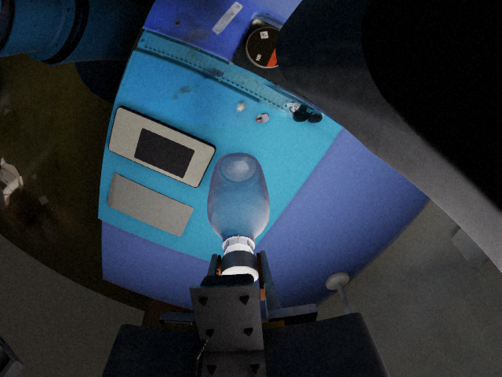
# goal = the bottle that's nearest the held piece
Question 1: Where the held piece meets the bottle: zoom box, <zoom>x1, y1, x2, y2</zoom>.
<zoom>180, 210, 280, 310</zoom>
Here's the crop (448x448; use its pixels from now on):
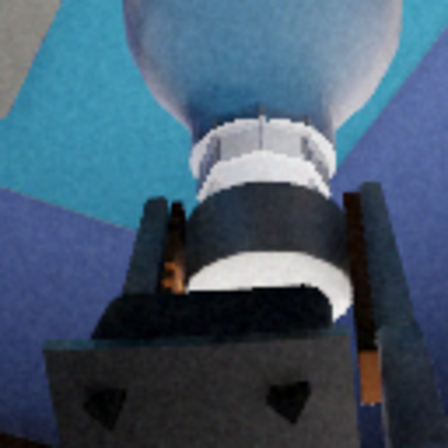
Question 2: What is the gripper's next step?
Move the held piece 3.4 mm closer to the camera. Then guide it straight on.
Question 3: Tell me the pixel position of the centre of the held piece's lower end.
x=267, y=227
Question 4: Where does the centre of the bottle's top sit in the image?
x=263, y=195
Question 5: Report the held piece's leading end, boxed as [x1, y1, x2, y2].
[186, 176, 348, 272]
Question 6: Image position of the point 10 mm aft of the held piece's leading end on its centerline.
x=268, y=271
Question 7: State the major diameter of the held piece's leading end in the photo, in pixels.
162 px
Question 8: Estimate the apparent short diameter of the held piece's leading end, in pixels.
96 px
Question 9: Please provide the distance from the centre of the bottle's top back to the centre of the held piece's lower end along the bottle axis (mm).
5.0 mm
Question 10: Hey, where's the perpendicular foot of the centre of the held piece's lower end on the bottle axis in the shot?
x=264, y=216
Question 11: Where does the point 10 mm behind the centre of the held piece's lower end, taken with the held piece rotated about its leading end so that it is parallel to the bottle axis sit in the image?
x=267, y=270
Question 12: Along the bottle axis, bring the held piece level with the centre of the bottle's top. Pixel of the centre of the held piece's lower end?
x=266, y=207
